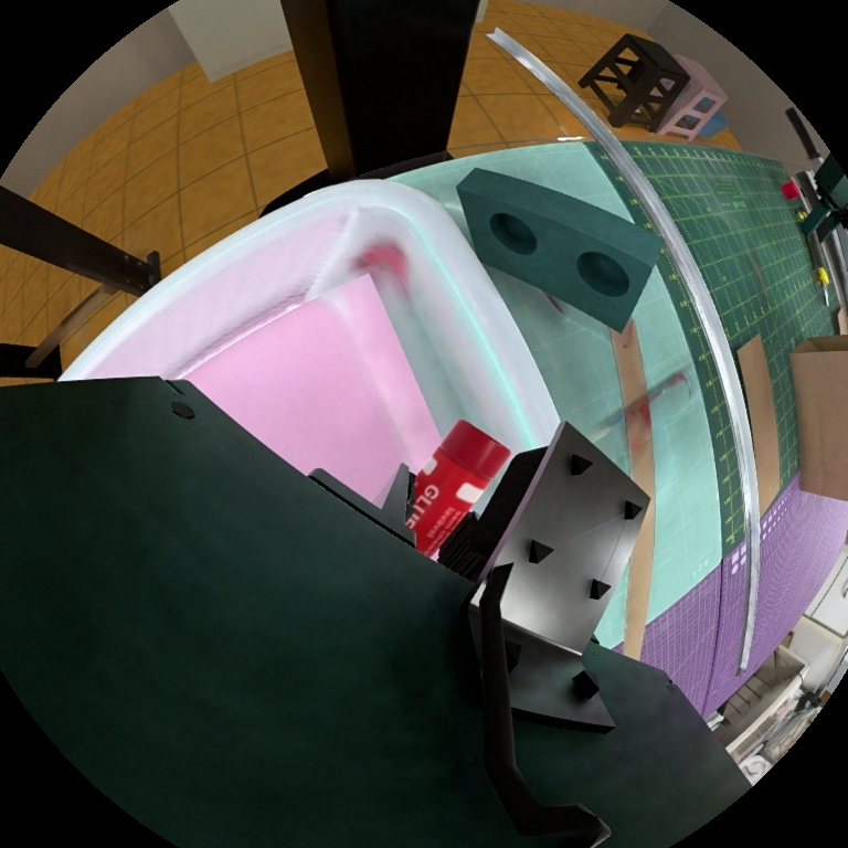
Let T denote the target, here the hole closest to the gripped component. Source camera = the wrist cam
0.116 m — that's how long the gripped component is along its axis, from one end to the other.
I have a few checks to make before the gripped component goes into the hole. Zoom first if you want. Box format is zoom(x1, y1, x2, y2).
zoom(280, 150, 730, 600)
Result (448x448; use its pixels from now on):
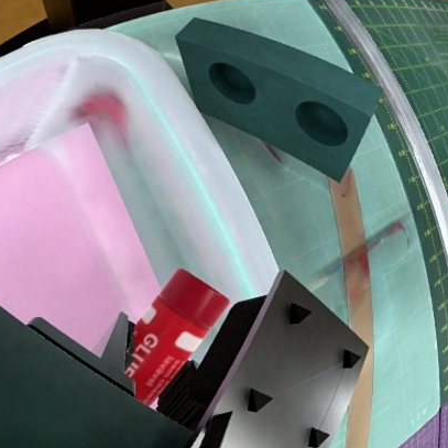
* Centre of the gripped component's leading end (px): (205, 283)
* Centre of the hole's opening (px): (321, 124)
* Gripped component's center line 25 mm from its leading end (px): (172, 332)
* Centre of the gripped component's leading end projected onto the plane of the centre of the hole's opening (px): (312, 119)
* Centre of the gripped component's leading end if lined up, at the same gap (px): (215, 290)
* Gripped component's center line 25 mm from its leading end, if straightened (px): (171, 331)
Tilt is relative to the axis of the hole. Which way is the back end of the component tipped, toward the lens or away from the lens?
Away from the lens
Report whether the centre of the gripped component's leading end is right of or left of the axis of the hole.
Left
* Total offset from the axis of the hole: 5.3 mm
